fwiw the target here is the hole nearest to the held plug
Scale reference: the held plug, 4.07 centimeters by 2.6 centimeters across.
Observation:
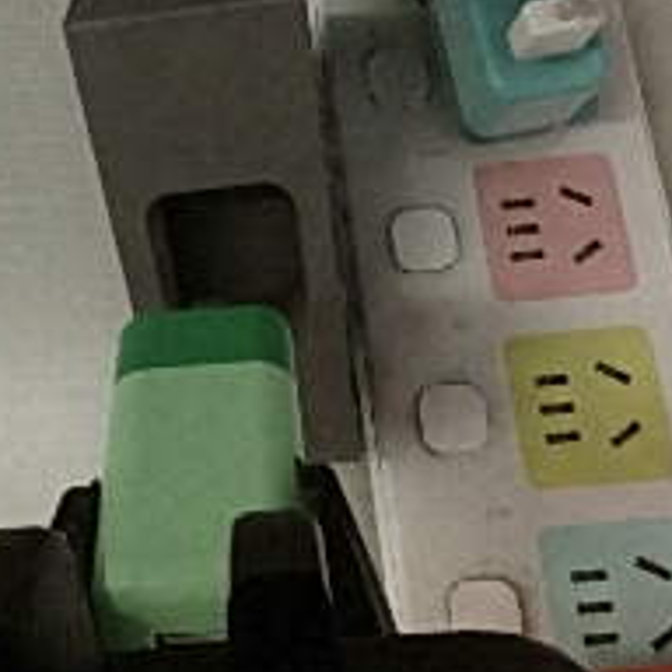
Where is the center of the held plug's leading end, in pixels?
(213, 329)

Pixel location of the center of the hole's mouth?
(231, 278)

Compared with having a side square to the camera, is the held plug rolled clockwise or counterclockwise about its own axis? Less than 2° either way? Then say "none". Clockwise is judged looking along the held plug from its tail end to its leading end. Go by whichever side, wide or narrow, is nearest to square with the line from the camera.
counterclockwise

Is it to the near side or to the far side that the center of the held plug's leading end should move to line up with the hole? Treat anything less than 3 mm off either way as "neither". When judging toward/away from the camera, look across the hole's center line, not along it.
far side

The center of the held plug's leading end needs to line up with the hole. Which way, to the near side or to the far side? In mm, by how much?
far side, 13 mm

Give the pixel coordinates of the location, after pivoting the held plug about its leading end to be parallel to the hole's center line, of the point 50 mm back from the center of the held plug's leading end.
(210, 598)

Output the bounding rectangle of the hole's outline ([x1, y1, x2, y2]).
[139, 179, 316, 366]

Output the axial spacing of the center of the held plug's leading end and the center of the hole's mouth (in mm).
29 mm

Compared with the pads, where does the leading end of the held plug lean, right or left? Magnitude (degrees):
right, 1°

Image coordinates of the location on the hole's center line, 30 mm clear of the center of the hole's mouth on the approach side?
(232, 386)

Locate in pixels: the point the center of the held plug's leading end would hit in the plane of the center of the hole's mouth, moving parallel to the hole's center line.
(215, 228)

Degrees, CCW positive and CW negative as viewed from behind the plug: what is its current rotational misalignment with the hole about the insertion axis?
-3°

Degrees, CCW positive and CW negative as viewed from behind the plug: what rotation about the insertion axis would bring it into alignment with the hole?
3°

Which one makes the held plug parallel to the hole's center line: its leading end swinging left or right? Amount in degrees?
right, 1°

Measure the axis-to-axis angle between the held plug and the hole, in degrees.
1°
